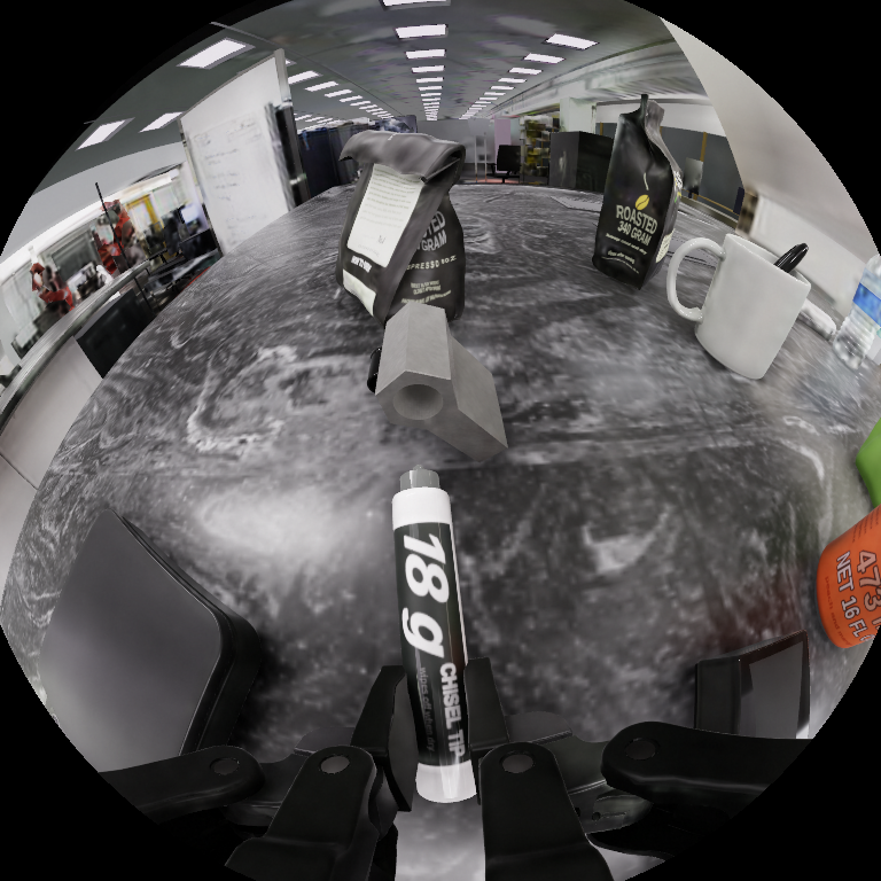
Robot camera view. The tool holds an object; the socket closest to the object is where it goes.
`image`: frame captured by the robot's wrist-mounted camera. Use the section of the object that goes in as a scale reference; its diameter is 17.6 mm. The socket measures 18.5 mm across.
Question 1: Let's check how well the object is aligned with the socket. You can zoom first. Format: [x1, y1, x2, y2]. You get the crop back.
[230, 360, 580, 710]
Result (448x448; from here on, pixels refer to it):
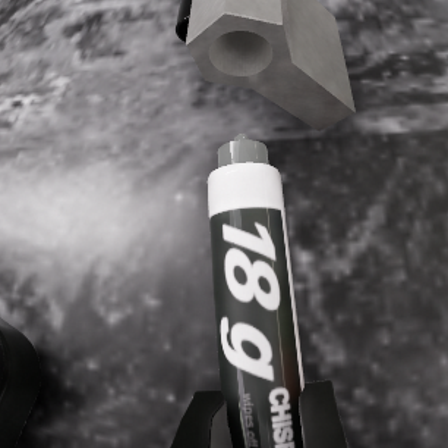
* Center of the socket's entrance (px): (240,54)
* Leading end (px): (241,134)
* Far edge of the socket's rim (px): (240,76)
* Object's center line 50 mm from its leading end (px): (258,340)
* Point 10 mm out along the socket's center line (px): (240,80)
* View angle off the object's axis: 63 degrees
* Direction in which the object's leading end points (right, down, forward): [-0.10, -0.86, 0.51]
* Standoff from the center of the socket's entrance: 26.6 mm
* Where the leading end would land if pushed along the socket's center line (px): (241,59)
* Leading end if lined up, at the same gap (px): (240,130)
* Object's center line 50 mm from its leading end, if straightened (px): (243,339)
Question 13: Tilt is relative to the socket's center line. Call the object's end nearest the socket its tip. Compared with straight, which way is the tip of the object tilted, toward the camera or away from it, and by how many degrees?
Toward the camera, 8°
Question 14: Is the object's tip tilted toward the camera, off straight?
Yes.
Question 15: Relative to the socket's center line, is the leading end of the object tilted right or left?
Left
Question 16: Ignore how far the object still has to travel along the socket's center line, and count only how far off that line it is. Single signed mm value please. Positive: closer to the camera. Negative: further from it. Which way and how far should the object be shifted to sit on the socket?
1.8
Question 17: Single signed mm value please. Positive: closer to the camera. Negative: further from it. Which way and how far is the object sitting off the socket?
-1.8
